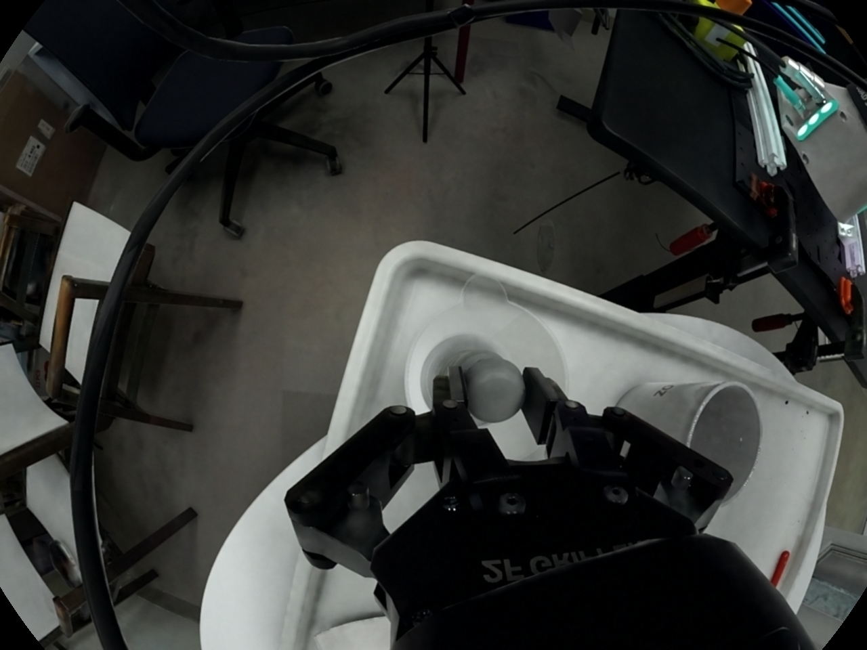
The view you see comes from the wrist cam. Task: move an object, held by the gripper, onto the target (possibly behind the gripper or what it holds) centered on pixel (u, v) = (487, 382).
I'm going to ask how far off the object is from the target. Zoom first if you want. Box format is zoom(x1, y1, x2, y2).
zoom(460, 330, 570, 440)
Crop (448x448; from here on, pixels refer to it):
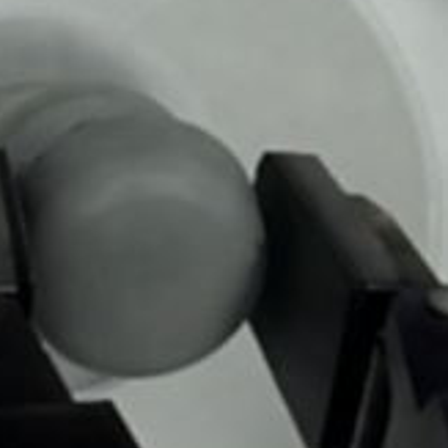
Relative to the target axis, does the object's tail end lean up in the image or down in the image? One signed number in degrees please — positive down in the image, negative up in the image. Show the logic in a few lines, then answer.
Leading end at [132, 235]
10 mm back along its center line: [145, 274]
If it were straight, that would be at [150, 238]
The difference has a component of 36.3 px down in the image
At about 8.84 px/mm, that's 36.3 / 8.84 = 4.1 mm
Its tail end leans asin(4.1 / 10) = 24° that way, so its leading end points up in the image
=> 24
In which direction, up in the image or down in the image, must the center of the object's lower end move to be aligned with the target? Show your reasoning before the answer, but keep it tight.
Leading end at [132, 235], target at [111, 215]
Gap along the axis ≈ 10.5 mm
Pushed straight on, it lands at [115, 233]
Its miss has a component of 17.8 px down in the image
Scale that way ≈ 7.88 px/mm
Offset = 17.8 / 7.88 = 2.3 mm
=> up
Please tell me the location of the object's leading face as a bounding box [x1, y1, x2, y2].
[2, 114, 258, 347]
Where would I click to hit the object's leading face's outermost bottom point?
[123, 348]
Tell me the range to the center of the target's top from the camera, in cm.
18.0 cm
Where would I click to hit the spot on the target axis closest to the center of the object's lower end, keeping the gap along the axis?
[127, 216]
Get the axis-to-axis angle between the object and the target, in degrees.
24
